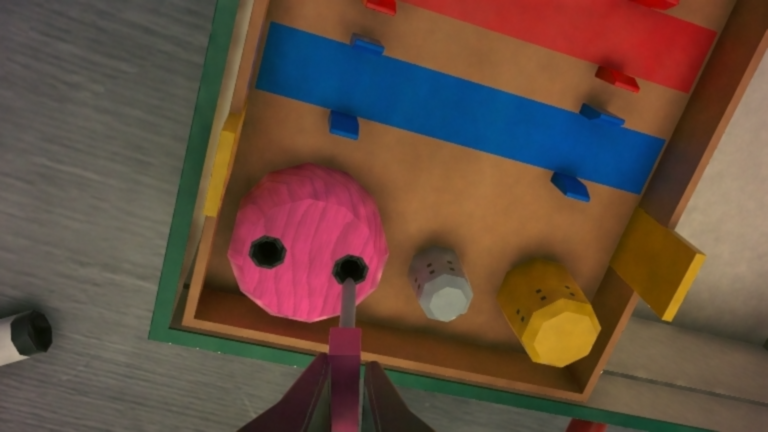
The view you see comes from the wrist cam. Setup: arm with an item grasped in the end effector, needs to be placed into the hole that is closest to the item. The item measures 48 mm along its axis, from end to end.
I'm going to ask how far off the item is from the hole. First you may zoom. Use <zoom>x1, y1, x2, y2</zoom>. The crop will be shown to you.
<zoom>270, 230, 400, 360</zoom>
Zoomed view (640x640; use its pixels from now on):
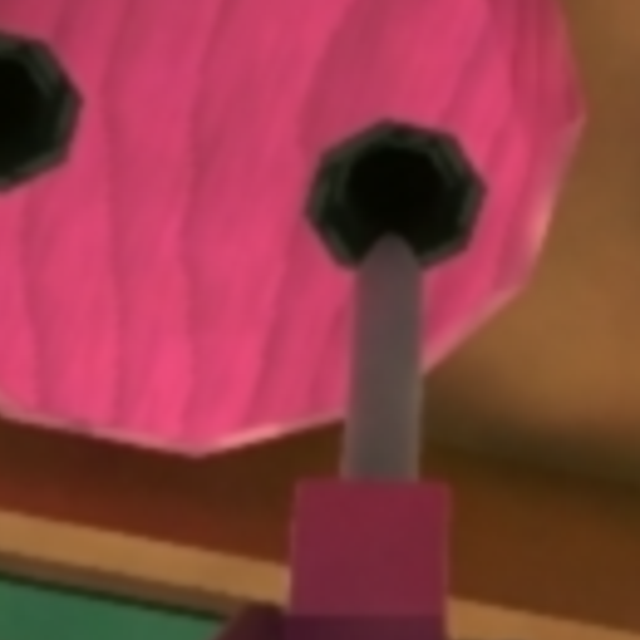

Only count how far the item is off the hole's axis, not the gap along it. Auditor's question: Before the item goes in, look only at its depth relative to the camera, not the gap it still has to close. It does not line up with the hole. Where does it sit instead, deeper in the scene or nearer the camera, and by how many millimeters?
Deeper in the scene, 2.3 mm

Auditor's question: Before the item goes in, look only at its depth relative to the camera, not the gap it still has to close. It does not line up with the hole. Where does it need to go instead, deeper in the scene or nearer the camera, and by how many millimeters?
Nearer the camera, 2.3 mm

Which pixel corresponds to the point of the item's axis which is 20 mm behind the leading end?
(381, 444)

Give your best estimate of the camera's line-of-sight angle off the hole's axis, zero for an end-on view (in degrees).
28.2

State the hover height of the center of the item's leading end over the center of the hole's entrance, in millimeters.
0.9

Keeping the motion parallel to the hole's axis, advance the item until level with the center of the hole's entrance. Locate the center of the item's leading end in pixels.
(390, 236)

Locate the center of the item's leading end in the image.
(391, 243)

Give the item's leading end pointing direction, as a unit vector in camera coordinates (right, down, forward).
[-0.02, -0.44, 0.90]

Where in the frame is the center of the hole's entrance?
(395, 201)

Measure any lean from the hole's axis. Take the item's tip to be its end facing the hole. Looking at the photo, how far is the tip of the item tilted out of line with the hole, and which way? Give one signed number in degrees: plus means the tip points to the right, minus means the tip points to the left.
5.6°

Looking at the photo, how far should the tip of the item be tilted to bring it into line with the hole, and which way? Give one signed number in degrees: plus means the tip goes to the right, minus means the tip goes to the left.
-5.6°

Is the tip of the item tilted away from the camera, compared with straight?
No

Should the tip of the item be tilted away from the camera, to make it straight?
Yes

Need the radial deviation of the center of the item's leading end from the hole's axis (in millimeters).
2.4
